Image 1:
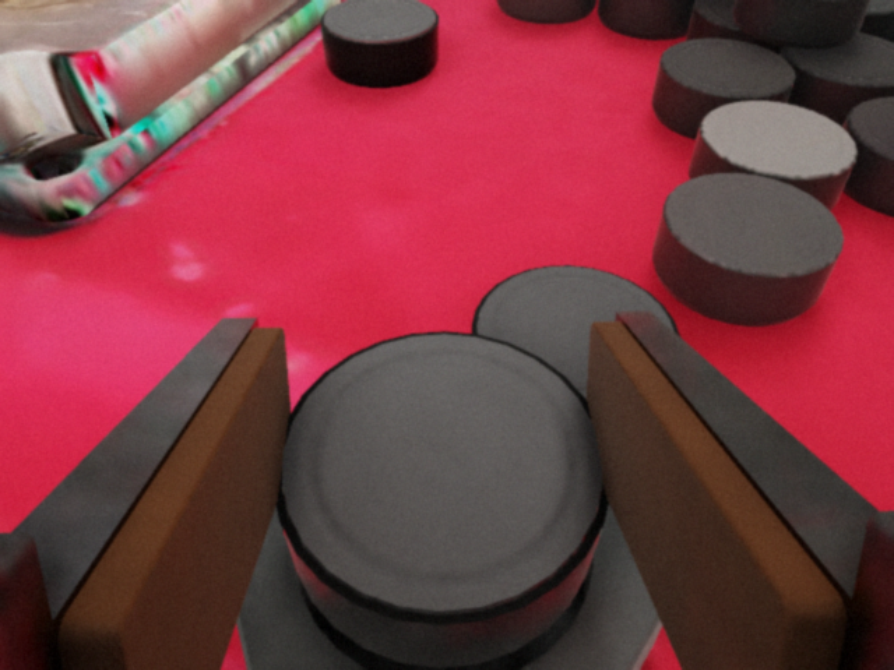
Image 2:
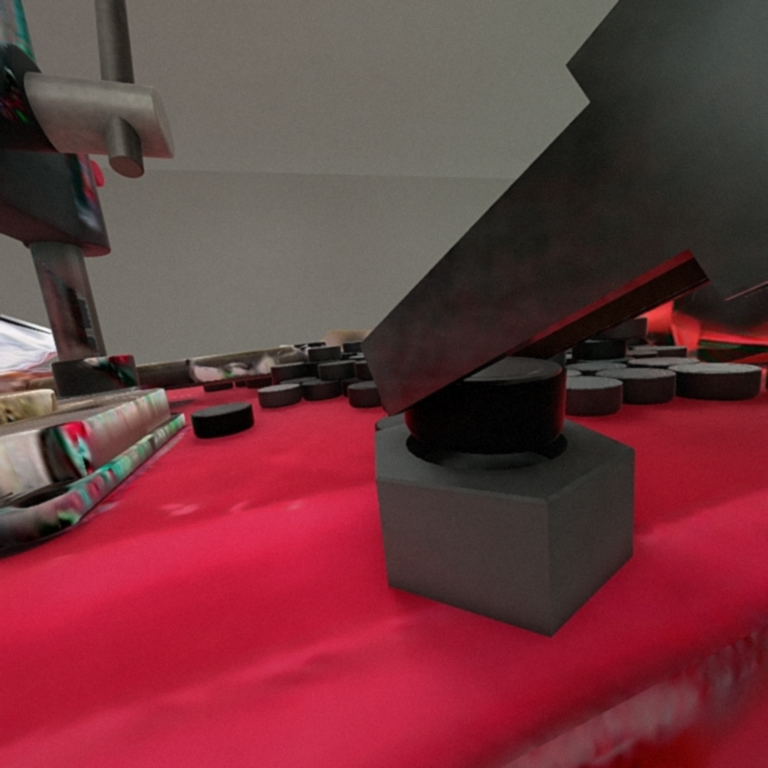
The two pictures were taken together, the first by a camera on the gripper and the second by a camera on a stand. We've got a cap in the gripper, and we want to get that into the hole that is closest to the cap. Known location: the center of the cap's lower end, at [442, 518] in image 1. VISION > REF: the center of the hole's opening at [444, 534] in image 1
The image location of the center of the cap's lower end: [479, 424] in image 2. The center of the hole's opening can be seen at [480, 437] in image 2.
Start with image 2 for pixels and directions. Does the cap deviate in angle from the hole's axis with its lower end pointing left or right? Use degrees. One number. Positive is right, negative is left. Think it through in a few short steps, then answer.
Lower end at [479, 424]
10 mm back along its center line: [478, 383]
If it were straight, that would be at [476, 383]
The difference has a component of 2.3 px right
At about 4.55 px/mm, that's 2.3 / 4.55 = 0.5 mm
Its tail end leans asin(0.5 / 10) = 3° that way, so its lower end points left
So: -3

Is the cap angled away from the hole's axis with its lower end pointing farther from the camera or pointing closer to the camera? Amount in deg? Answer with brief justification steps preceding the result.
If it were straight, the cap would be seen about 73° from end-on
It's seen about 71° from end-on
Its tail end leans 73 - 71 = 2° closer to the camera, so its lower end points farther from the camera
So: farther, 2 deg

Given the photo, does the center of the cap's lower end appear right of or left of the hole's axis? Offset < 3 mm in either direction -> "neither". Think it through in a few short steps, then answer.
Lower end at [479, 424], hole at [480, 437]
Gap along the axis ≈ 3.2 mm
Pushed straight in, it lands at [479, 437]
Its miss has a component of 1.1 px left
Scale that way ≈ 4.42 px/mm
Offset = 1.1 / 4.42 = 0.2 mm
So: neither
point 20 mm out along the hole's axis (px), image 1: [444, 430]
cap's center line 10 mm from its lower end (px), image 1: [442, 473]
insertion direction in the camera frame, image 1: [0.00, 0.71, 0.71]
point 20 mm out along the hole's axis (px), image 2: [475, 353]
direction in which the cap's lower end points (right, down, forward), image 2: [0.06, 0.98, 0.20]
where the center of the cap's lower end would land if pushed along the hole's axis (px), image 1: [442, 532]
